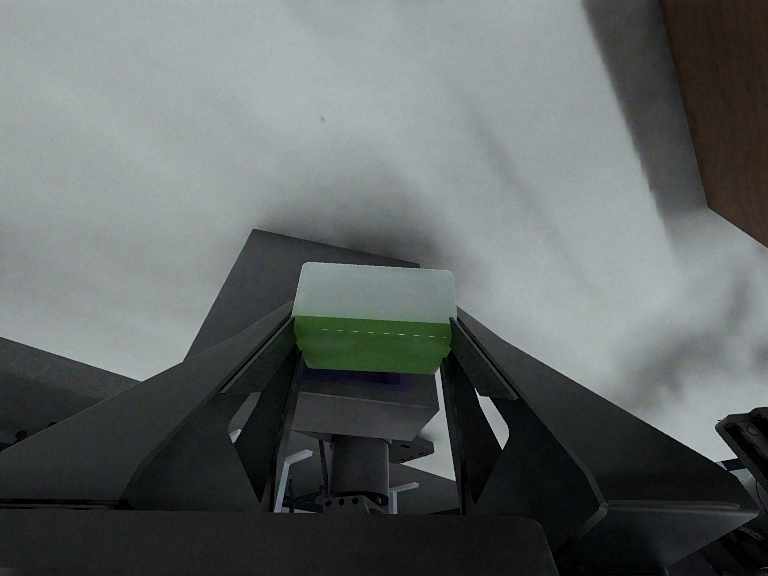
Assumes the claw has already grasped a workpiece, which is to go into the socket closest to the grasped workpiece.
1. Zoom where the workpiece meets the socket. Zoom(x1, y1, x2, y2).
zoom(210, 150, 540, 480)
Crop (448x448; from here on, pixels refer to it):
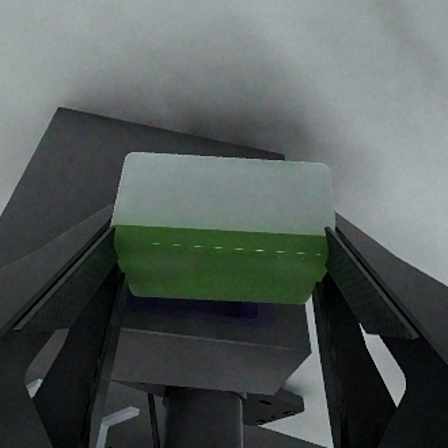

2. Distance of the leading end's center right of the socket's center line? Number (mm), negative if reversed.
12.2

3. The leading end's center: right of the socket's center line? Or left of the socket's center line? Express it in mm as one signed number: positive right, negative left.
12.2

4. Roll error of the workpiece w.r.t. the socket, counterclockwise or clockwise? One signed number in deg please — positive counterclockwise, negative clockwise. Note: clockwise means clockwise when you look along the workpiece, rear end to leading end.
0

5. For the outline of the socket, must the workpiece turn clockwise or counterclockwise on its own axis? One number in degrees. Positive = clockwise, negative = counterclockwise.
0

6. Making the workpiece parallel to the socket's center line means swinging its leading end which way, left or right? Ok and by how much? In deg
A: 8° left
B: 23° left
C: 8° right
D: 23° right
A

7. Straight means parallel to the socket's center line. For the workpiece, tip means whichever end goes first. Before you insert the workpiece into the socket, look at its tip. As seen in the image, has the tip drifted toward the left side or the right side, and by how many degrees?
The right side, 8 degrees

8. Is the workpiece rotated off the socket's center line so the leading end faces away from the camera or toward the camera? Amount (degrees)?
16° away

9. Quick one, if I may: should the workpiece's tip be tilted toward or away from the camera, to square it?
Toward
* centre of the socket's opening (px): (177, 269)
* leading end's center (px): (221, 260)
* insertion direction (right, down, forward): [-0.27, 0.69, 0.67]
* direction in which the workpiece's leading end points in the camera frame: [-0.06, 0.54, 0.84]
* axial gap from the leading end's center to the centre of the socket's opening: 8.8 mm
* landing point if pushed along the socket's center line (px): (215, 276)
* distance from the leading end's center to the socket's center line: 12.5 mm
